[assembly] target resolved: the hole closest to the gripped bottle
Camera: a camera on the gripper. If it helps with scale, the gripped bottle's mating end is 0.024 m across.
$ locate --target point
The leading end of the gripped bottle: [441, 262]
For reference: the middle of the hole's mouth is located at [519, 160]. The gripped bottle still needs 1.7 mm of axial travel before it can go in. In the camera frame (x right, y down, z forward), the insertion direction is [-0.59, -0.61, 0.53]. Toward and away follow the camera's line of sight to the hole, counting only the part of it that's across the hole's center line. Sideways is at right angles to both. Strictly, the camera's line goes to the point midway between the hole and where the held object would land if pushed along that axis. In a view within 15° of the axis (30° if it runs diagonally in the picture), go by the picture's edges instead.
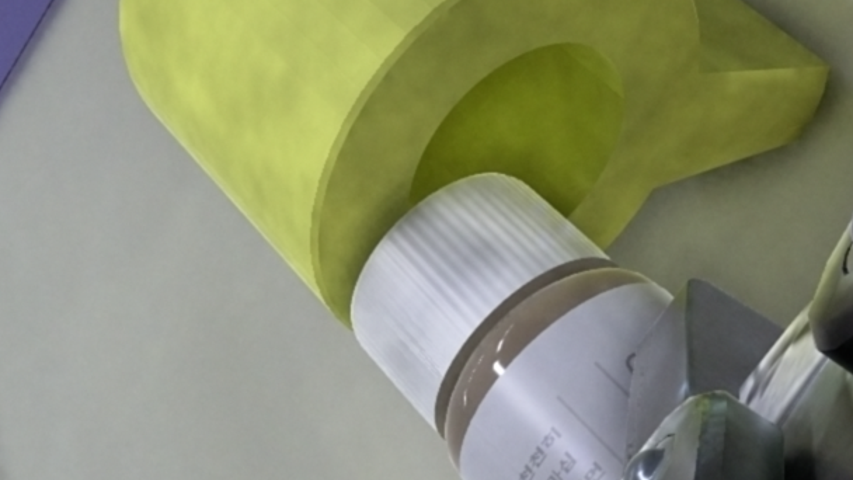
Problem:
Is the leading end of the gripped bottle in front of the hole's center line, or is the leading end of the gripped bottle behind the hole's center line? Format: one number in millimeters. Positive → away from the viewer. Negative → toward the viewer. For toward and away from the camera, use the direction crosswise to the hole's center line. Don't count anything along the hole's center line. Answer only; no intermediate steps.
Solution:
0
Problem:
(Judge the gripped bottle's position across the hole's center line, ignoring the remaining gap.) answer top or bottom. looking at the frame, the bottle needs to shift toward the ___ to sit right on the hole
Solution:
top
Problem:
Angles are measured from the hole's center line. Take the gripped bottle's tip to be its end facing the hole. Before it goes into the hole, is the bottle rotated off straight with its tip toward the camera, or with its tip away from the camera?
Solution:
It's rotated with its tip toward the camera.
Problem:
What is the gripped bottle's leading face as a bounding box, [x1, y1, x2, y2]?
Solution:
[346, 168, 531, 351]
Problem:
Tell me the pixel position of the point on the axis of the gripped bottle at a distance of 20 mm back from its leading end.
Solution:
[582, 404]
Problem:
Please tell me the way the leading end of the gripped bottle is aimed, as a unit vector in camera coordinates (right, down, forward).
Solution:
[-0.61, -0.63, 0.48]
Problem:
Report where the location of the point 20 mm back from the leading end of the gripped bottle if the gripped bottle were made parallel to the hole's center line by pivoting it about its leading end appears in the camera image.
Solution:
[577, 401]
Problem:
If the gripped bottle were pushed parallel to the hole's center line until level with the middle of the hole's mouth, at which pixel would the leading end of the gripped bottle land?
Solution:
[430, 251]
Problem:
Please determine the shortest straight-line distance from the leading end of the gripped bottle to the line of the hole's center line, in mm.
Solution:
12 mm
